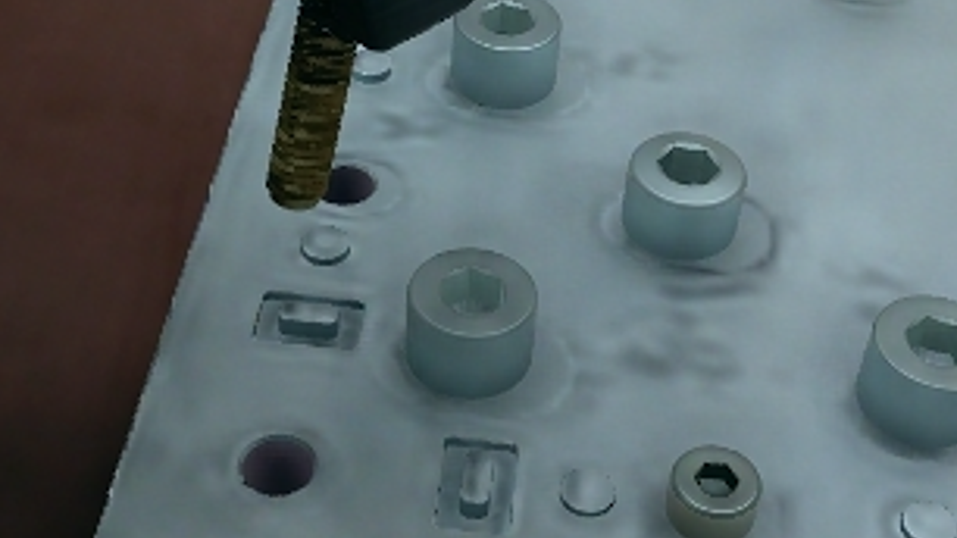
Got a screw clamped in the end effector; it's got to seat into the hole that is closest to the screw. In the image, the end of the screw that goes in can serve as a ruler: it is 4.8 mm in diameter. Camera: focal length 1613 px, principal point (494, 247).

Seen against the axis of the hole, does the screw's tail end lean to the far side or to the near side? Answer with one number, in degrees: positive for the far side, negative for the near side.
9
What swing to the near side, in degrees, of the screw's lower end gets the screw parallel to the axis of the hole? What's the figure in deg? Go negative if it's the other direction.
-9
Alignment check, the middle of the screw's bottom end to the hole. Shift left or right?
left
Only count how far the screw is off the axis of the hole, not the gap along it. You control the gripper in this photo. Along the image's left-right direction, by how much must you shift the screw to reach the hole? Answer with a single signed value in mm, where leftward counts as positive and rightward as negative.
+2 mm
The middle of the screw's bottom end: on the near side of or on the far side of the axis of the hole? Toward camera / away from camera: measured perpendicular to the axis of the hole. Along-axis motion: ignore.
far side
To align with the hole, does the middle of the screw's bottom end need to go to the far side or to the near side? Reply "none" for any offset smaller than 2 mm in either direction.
near side
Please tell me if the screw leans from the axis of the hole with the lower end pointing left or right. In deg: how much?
left, 11°
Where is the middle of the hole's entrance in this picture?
(277, 465)
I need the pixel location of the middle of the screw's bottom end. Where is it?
(293, 200)
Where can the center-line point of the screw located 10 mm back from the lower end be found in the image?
(315, 90)
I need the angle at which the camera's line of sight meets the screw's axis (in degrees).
58°
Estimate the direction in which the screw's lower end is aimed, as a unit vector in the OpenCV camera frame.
[-0.23, 0.81, 0.53]
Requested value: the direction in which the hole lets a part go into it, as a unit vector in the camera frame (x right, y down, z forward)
[-0.06, 0.73, 0.68]
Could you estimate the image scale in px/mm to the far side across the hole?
8.6
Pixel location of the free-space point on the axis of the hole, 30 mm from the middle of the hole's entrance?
(266, 221)
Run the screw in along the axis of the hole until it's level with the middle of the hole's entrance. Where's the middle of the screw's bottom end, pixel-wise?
(301, 442)
